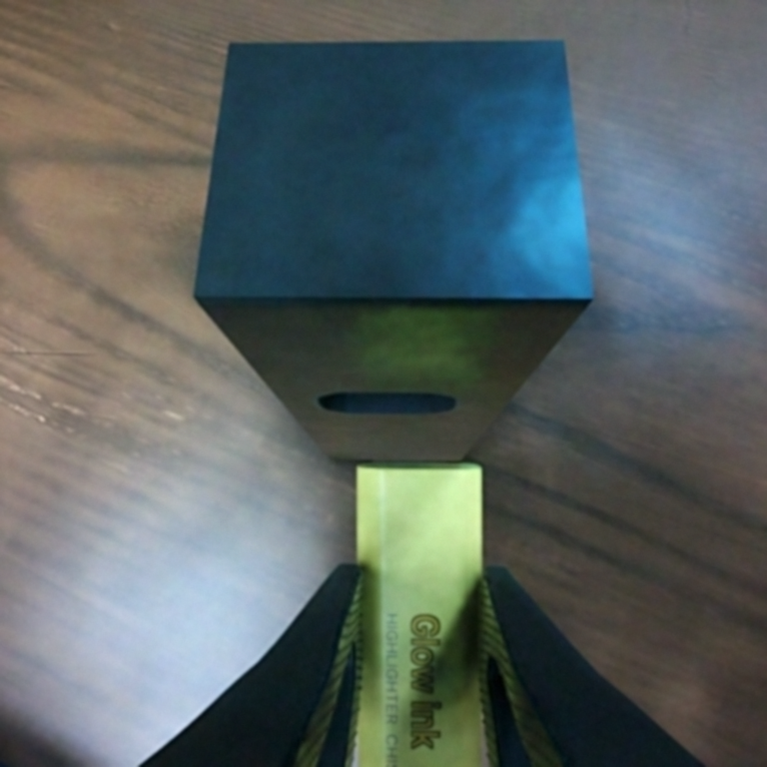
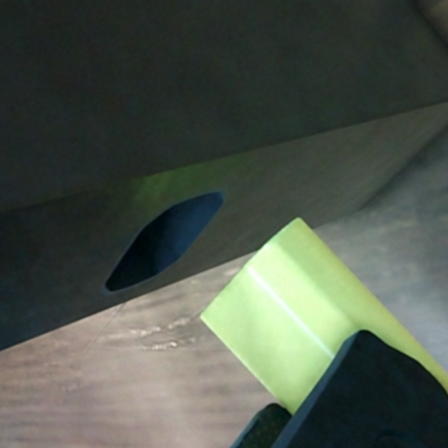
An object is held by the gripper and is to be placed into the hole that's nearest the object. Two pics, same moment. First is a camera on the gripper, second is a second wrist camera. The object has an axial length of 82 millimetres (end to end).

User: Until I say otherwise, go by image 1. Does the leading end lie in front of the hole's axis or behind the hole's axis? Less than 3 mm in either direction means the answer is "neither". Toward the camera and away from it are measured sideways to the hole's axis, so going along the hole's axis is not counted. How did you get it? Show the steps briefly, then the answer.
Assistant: Image 1: leading end at (418, 465), hole at (387, 404)
Image 2: leading end at (247, 268), hole at (163, 243)
Let g be the gap along the axis, d the offset away from image 1's camera, and s the offset to the right in image 1
s ≈ 6.2 mm
In image 1 it looks 12.0 mm out along the axis: 0.97 g + 0.25 d - 0.01 s = 12.0
In image 2 it looks 8.7 mm across the axis (right is positive): 0.8 d + 0.6 s = 8.7
Solving: g = 10.8 mm, d = 6.2 mm
So: behind
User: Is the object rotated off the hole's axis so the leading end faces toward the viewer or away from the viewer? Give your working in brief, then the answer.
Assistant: If it were straight, the object would be seen about 82° from end-on
It's seen about 95° from end-on
Its back end leans 95 - 82 = 13° away from the viewer, so its leading end points toward the viewer
So: toward
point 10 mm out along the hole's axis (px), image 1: (386, 456)
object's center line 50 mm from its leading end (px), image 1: (419, 731)
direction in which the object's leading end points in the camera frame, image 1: [0.00, -1.00, 0.07]
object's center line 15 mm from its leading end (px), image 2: (314, 339)
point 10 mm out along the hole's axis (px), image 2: (197, 296)
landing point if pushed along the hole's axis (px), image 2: (210, 212)
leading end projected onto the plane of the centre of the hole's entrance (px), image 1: (418, 411)
